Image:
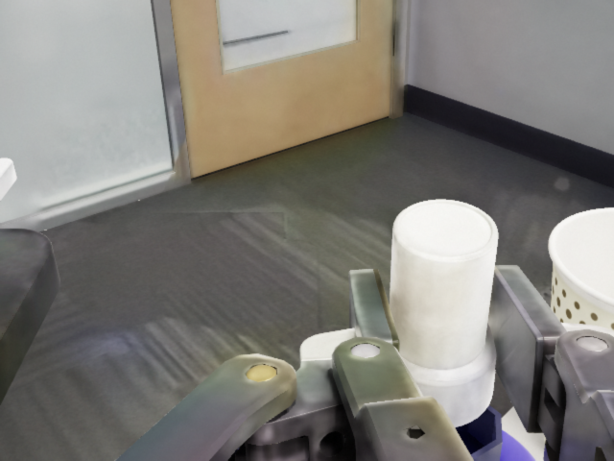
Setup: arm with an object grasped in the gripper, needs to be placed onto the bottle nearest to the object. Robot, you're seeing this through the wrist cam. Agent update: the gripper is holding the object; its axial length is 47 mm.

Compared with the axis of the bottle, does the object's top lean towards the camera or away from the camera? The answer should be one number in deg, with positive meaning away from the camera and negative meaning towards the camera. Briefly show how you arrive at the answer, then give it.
If it were straight, the object would be seen about 49° from end-on
It's seen about 42° from end-on
Its top leans 49 - 42 = 7° towards the camera, so its bottom points away from the camera
So: -7
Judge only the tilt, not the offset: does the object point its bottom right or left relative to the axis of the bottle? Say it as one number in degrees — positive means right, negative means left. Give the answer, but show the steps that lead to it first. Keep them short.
Bottom at [432, 382]
30 mm back along its center line: [440, 289]
If it were straight, that would be at [440, 279]
The difference has a component of 1.4 px right
At about 4.6 px/mm, that's 1.4 / 4.6 = 0.3 mm
Its top leans asin(0.3 / 30) = 1° that way, so its bottom points left
So: -1
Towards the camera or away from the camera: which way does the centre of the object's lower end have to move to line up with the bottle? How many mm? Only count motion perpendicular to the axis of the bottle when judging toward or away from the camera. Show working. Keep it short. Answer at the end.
Bottom at [432, 382], bottle at [454, 422]
Gap along the axis ≈ 4.3 mm
Pushed straight on, it lands at [431, 395]
Its miss has a component of 23.0 px away from the camera
Scale that way ≈ 2.89 px/mm
Offset = 23.0 / 2.89 = 8.0 mm
So: 8.0 mm towards
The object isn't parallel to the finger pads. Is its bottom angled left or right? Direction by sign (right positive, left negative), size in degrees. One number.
1
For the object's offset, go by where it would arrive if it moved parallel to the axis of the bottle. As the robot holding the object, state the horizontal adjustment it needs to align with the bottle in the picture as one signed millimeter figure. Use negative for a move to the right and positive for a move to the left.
-6.0 mm
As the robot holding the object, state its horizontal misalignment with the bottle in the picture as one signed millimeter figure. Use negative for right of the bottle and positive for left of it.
+6.0 mm
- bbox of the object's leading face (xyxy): [372, 340, 492, 430]
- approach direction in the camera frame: [0.03, 0.87, 0.49]
